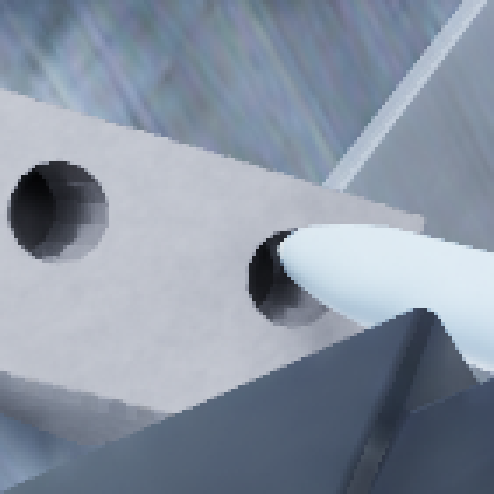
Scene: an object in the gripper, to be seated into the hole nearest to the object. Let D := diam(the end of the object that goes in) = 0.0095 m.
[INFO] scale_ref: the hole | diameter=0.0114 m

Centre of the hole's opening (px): [293, 278]
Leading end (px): [289, 250]
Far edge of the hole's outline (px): [339, 283]
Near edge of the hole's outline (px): [246, 274]
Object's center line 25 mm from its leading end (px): [370, 273]
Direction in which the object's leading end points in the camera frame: [-0.43, -0.17, 0.89]
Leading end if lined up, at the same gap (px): [317, 281]
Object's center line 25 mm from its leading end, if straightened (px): [376, 257]
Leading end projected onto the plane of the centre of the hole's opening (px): [266, 248]
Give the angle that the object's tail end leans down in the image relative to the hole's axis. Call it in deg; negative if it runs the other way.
4
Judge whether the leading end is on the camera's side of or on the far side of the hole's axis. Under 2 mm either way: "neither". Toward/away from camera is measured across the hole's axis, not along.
Camera's side
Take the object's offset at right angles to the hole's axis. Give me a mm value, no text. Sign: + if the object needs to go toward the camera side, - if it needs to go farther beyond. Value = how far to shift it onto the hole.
-3.7
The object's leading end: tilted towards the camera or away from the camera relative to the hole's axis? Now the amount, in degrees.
1° away
